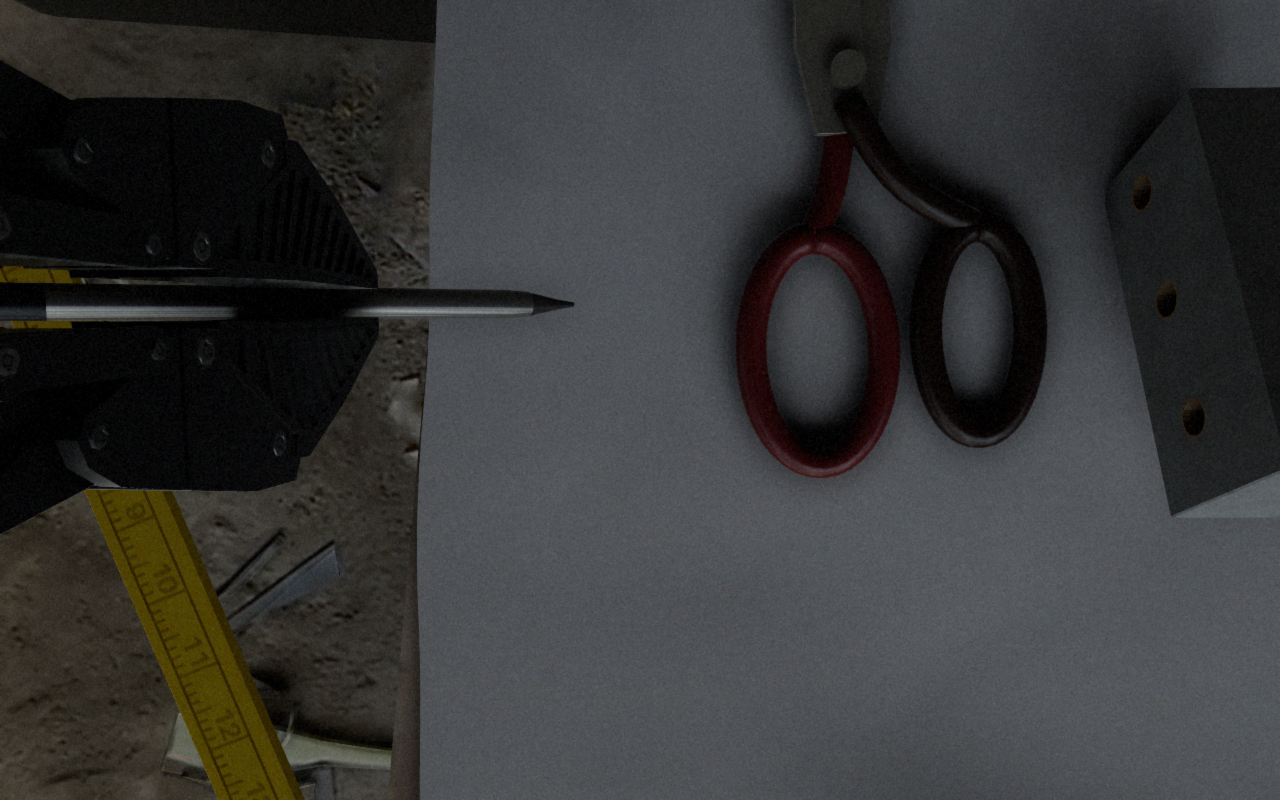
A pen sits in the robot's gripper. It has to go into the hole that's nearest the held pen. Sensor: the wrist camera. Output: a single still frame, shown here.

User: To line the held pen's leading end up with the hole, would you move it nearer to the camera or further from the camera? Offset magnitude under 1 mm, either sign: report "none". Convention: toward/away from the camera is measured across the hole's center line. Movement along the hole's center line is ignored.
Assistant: Nearer
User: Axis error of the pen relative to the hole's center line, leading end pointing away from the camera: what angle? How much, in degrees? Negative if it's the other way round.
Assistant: +35
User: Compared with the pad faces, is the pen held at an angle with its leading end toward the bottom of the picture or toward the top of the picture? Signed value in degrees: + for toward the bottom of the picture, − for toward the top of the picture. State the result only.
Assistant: 0
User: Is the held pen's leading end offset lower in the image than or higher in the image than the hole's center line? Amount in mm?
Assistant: 0 mm
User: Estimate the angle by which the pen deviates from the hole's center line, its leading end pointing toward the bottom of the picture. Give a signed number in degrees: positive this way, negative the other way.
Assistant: +1
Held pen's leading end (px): (574, 304)
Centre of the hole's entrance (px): (1166, 300)
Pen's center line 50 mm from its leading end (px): (392, 303)
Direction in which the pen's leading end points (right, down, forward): [0.83, -0.06, 0.56]
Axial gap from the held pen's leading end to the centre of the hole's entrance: 157 mm
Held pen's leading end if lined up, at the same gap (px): (573, 303)
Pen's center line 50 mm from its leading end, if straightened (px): (390, 305)
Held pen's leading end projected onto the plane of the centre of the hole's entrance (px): (1159, 300)
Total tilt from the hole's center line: 35 degrees
